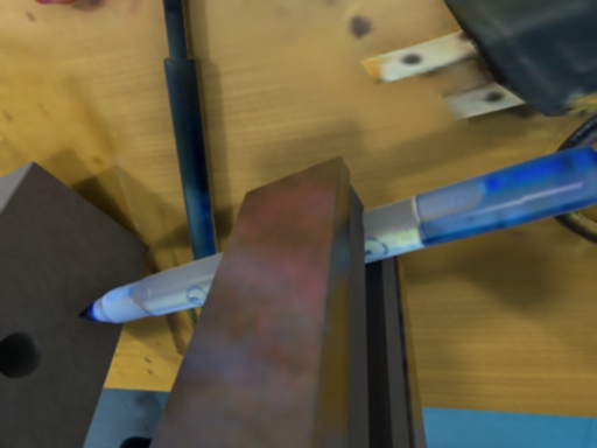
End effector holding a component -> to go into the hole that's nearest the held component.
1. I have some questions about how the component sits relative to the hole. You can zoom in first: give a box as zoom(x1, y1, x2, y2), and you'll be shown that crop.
zoom(0, 190, 250, 440)
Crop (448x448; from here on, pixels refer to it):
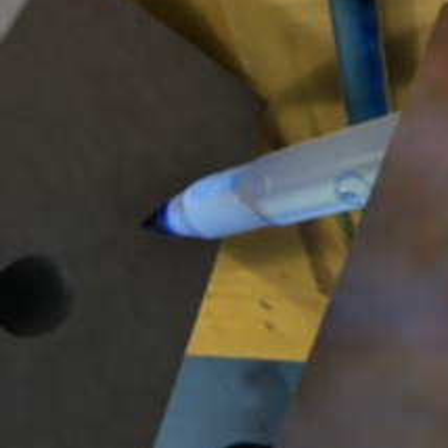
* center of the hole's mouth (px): (35, 295)
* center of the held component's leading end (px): (141, 226)
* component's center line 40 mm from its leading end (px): (338, 171)
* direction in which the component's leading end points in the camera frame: [-0.87, 0.27, 0.42]
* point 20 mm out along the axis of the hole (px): (130, 272)
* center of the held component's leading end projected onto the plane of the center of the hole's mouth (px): (125, 231)
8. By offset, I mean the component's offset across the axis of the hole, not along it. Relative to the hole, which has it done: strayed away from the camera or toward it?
away
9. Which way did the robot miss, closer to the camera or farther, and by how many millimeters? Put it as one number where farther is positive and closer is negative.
+14.7 mm
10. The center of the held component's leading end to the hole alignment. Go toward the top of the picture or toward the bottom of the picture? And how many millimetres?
down, 5.8 mm
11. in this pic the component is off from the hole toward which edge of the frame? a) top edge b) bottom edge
a
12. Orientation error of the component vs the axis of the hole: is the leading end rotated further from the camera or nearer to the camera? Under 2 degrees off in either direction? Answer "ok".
ok
